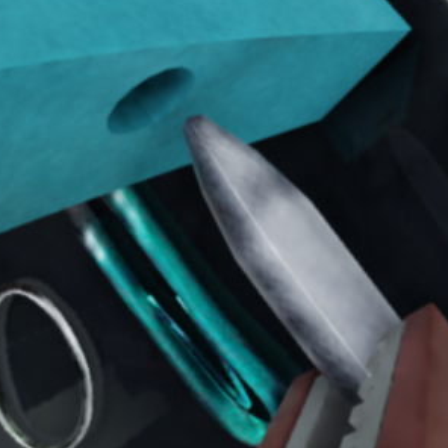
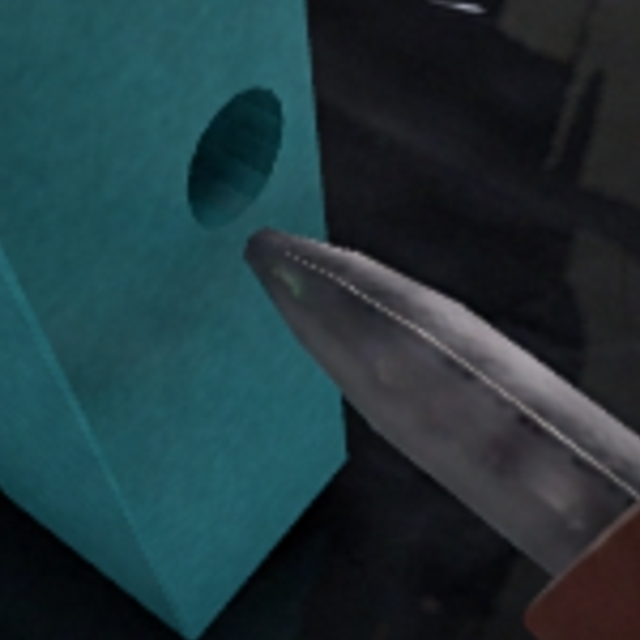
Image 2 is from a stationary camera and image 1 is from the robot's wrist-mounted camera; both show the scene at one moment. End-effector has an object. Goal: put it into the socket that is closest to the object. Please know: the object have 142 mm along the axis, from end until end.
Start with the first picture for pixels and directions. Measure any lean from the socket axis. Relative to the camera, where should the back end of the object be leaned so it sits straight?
Toward the camera
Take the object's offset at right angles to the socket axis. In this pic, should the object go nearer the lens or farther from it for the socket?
Nearer
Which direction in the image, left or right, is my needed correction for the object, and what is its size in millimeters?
Left, 2 mm
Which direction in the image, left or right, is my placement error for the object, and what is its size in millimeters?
Right, 2 mm
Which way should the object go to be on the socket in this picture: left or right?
left
